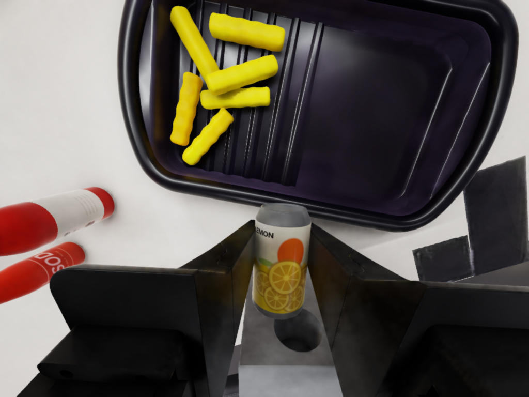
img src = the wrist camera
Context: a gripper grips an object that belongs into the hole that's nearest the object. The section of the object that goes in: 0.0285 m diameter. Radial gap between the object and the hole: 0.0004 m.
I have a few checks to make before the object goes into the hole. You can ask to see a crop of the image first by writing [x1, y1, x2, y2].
[150, 167, 380, 397]
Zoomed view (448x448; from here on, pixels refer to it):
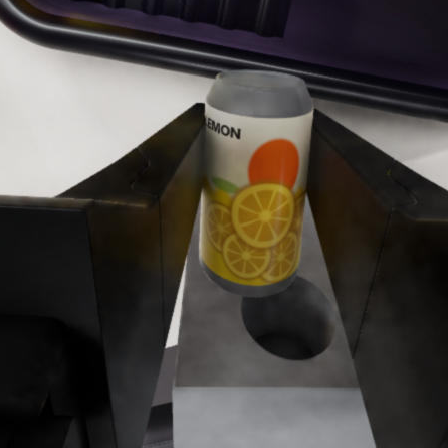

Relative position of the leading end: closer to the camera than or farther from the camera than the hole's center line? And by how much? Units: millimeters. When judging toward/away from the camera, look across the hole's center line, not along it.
Closer, 7 mm

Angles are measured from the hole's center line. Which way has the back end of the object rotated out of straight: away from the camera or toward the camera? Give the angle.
Away from the camera, 7°

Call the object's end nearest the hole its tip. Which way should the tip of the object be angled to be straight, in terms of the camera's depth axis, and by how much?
Away from the camera, 7°

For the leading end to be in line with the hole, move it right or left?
Right

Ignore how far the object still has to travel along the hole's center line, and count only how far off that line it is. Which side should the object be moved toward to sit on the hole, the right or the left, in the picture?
right
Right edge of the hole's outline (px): [336, 319]
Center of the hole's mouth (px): [287, 310]
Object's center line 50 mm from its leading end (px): [259, 87]

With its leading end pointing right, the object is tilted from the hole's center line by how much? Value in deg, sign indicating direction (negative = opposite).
0
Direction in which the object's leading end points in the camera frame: [-0.05, 0.99, 0.15]
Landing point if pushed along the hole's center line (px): [245, 323]
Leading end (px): [248, 260]
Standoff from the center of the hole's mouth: 23 mm
